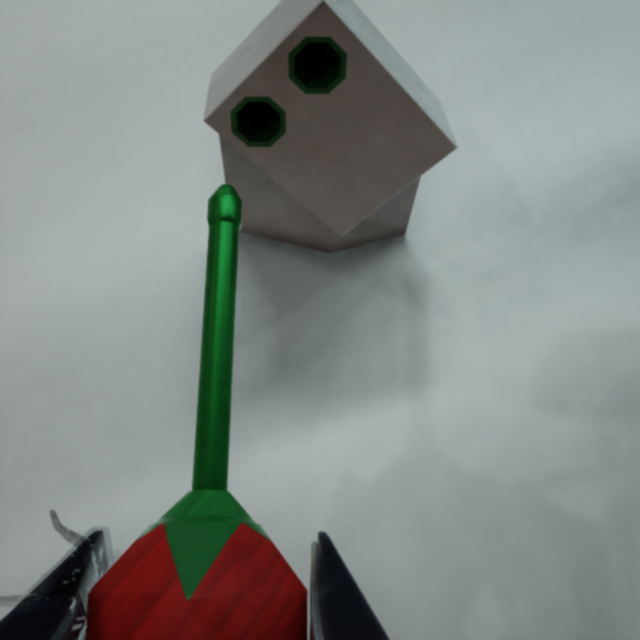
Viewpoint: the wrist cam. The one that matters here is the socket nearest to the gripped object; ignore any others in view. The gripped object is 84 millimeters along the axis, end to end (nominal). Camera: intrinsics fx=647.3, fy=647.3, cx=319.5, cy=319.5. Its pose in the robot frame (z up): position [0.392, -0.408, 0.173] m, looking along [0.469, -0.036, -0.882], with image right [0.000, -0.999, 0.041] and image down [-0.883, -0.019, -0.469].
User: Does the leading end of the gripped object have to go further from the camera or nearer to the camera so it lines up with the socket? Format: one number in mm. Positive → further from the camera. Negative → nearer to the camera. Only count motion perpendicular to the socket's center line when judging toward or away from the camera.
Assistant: 0

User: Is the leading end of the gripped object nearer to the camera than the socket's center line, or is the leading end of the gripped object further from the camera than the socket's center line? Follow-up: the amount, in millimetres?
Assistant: 0 mm

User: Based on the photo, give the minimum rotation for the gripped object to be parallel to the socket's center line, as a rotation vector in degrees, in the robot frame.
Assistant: [0, 24, 1]

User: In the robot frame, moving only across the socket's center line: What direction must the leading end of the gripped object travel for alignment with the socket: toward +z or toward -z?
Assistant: -z

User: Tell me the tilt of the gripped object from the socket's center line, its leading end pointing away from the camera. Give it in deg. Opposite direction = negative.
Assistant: -24

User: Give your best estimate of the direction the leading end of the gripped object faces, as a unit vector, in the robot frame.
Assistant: [0.99, 0.01, 0.11]

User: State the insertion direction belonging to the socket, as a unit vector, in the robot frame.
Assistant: [0.95, 0.03, -0.30]

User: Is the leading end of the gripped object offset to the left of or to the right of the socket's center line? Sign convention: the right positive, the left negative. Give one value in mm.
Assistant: -5
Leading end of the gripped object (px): (226,187)
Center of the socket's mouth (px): (258,122)
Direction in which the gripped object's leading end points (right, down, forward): [-0.01, -0.93, 0.36]
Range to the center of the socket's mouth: 14.7 cm
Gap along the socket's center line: 27 mm
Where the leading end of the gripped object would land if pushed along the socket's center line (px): (233,117)
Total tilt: 24°
